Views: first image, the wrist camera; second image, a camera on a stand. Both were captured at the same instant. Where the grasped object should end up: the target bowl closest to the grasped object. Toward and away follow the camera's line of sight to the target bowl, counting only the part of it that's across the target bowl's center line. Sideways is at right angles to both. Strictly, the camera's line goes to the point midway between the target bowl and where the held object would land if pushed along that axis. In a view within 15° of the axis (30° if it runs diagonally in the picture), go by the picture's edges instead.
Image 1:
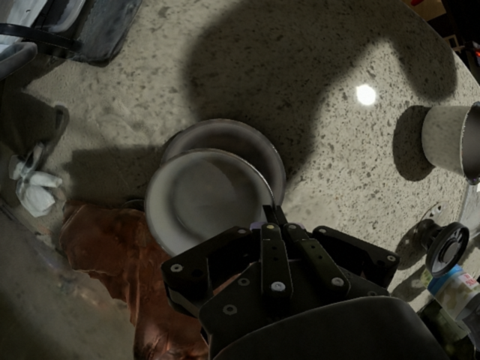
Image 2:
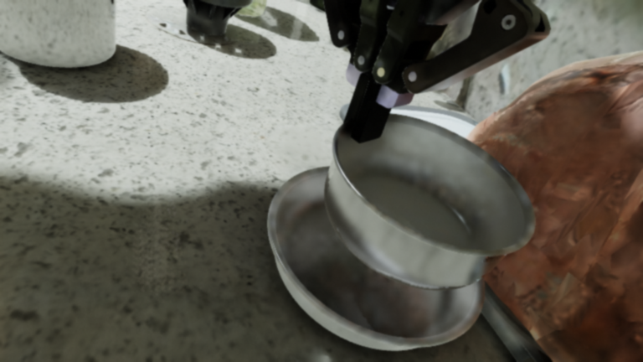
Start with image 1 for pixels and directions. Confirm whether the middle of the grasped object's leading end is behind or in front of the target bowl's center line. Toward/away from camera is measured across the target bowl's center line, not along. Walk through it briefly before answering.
Image 1: leading end at [214, 200], target bowl at [219, 186]
Image 2: leading end at [402, 224], target bowl at [379, 236]
Let g be the gap along the axis, d the offset away from image 1's camera, and s the offset to the right in image 1
s ≈ 0.7 mm
In image 1 it looks 14.7 mm out along the axis: 0.33 g + 0.94 d - 0.01 s = 14.7
In image 2 it looks 12.8 mm out along the axis: 0.77 g + 0.47 d + 0.43 s = 12.8
Solving: g = 8.5 mm, d = 12.7 mm
=> behind

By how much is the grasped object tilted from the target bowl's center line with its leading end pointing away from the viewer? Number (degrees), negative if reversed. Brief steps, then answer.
Leading end at [214, 200]
30 mm back along its center line: [209, 212]
If it were straight, that would be at [209, 213]
The difference has a component of 0.9 px toward the viewer
At about 1.03 px/mm, that's 0.9 / 1.03 = 0.9 mm
Its rear end leans asin(0.9 / 30) = 2° that way, so its leading end points away from the viewer
=> 2
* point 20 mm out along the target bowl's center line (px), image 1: [217, 193]
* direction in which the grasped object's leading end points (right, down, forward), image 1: [0.03, -0.25, 0.97]
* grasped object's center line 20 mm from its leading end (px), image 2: [416, 200]
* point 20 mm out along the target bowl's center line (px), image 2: [393, 212]
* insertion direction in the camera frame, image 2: [-0.29, 0.75, 0.59]
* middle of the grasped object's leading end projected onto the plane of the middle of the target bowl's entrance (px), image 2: [396, 234]
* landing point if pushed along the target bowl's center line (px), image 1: [216, 197]

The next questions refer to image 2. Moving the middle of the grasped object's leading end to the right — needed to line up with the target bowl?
no

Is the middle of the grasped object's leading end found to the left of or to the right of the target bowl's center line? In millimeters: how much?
7.7 mm right
